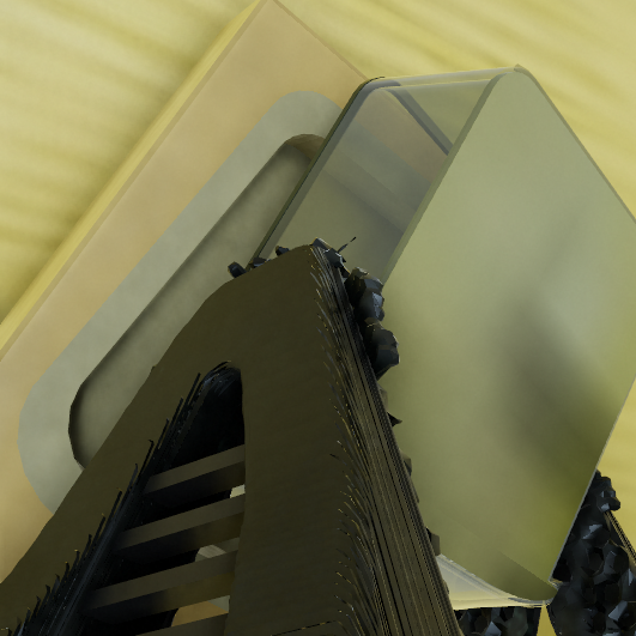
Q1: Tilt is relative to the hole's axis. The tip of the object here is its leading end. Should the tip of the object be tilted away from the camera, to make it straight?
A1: Yes
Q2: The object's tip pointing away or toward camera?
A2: toward
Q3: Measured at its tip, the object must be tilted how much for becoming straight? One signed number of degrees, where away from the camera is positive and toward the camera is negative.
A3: +18°
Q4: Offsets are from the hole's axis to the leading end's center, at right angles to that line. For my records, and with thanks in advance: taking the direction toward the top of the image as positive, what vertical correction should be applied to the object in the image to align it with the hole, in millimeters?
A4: -6.5 mm
